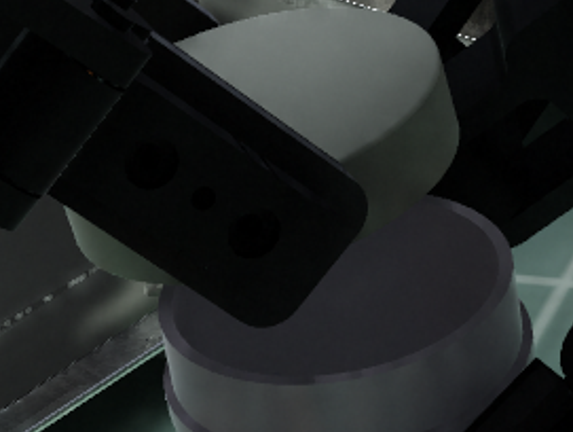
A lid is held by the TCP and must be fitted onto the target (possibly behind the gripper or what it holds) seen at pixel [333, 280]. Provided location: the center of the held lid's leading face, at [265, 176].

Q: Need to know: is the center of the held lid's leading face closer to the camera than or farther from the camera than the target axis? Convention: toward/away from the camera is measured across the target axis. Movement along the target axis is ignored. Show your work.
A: Lower end at [265, 176], target at [333, 280]
Gap along the axis ≈ 4.3 mm
Pushed straight on, it lands at [270, 204]
Its miss has a component of 86.7 px farther from the camera
Scale that way ≈ 3.96 px/mm
Offset = 86.7 / 3.96 = 21.9 mm
So: Farther

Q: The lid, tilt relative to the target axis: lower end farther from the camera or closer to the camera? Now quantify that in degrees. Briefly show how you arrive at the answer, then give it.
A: Lower end at [265, 176]
10 mm back along its center line: [244, 111]
If it were straight, that would be at [251, 111]
The difference has a component of 1.7 px farther from the camera
At about 3.59 px/mm, that's 1.7 / 3.59 = 0.5 mm
Its back end leans asin(0.5 / 10) = 3° that way, so its lower end points closer to the camera
So: 3 deg closer

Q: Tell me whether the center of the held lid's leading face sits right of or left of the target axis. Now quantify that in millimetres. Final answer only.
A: 6.1 mm left

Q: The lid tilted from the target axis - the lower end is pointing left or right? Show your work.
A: Lower end at [265, 176]
10 mm back along its center line: [244, 111]
If it were straight, that would be at [251, 111]
The difference has a component of 7.1 px left
At about 7.67 px/mm, that's 7.1 / 7.67 = 0.9 mm
Its back end leans asin(0.9 / 10) = 5° that way, so its lower end points right
So: Right

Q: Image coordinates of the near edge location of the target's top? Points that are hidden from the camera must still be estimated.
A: [353, 380]

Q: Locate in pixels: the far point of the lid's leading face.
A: [251, 93]

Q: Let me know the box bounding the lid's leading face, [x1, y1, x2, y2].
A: [74, 78, 459, 285]
